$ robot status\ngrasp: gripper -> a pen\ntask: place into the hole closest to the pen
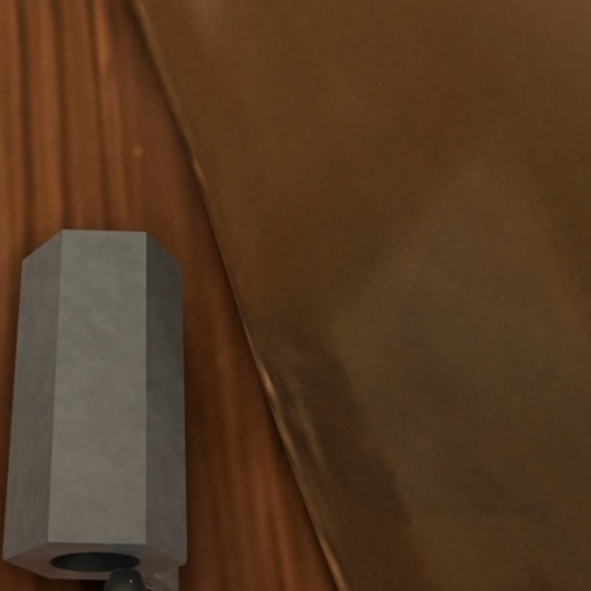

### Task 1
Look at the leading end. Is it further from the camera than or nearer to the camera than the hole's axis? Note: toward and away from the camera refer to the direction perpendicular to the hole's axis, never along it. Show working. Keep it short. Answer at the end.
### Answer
Leading end at (125, 569), hole at (94, 562)
Gap along the axis ≈ 1.2 mm
Pushed straight in, it lands at (125, 559)
Its miss has a component of 3.0 px nearer to the camera
Scale that way ≈ 1.8 px/mm
Offset = 3.0 / 1.8 = 1.7 mm
=> nearer

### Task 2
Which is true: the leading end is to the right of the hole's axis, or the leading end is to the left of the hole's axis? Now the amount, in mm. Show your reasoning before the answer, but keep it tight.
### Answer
Leading end at (125, 569), hole at (94, 562)
Gap along the axis ≈ 1.2 mm
Pushed straight in, it lands at (125, 559)
Its miss has a component of 30.7 px to the right
Scale that way ≈ 7.74 px/mm
Offset = 30.7 / 7.74 = 4.0 mm
=> right, 4.0 mm

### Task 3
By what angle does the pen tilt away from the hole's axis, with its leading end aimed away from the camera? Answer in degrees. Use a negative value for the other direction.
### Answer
-14
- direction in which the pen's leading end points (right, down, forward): [0.01, -0.94, 0.35]
